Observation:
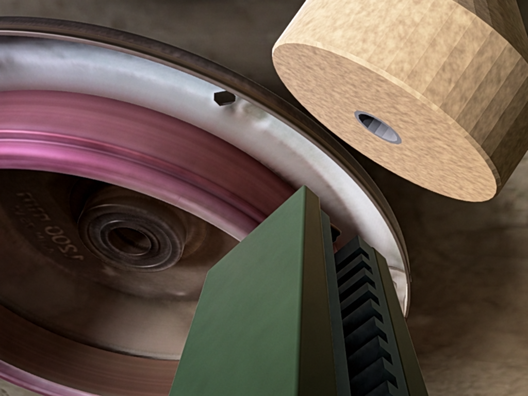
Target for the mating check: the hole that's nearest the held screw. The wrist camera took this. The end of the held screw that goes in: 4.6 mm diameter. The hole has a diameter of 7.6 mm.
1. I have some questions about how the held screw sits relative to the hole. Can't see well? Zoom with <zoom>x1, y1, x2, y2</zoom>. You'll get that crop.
<zoom>280, 60, 470, 250</zoom>
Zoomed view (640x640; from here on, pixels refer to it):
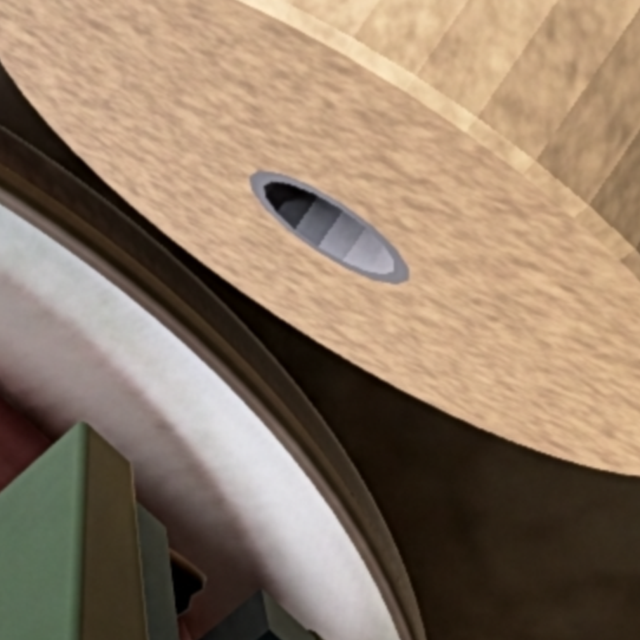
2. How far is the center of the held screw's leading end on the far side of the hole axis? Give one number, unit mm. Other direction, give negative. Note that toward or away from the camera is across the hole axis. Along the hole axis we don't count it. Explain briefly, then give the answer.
Leading end at [172, 553], hole at [328, 228]
Gap along the axis ≈ 17.7 mm
Pushed straight in, it lands at [366, 270]
Its miss has a component of 13.6 px away from the camera
Scale that way ≈ 5.56 px/mm
Offset = 13.6 / 5.56 = 2.4 mm
So: +2.4
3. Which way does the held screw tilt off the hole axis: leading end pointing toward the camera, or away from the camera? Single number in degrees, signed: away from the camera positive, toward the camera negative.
-2
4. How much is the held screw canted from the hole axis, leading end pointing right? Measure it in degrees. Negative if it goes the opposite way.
+2
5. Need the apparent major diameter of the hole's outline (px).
152 px
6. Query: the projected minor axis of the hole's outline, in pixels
43 px
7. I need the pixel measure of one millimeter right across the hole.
20.1
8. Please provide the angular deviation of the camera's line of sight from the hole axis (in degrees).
74 deg
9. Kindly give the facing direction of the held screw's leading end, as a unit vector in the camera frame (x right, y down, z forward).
[0.59, -0.81, 0.03]
